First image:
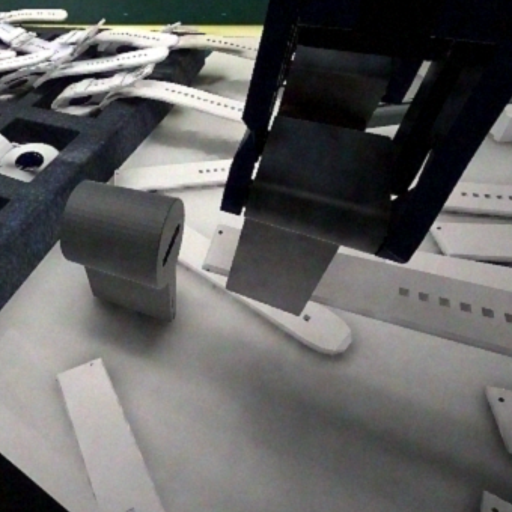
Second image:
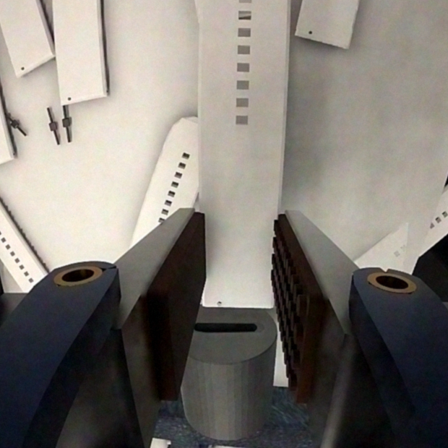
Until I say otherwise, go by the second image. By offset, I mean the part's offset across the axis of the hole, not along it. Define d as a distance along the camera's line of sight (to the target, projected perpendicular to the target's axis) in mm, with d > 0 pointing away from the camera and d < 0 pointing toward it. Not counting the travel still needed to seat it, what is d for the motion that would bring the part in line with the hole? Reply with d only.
9.9

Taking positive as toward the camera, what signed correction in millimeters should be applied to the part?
-9.9 mm

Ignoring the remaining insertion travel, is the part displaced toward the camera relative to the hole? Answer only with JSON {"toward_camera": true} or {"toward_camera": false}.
{"toward_camera": true}

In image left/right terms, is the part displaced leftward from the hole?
No
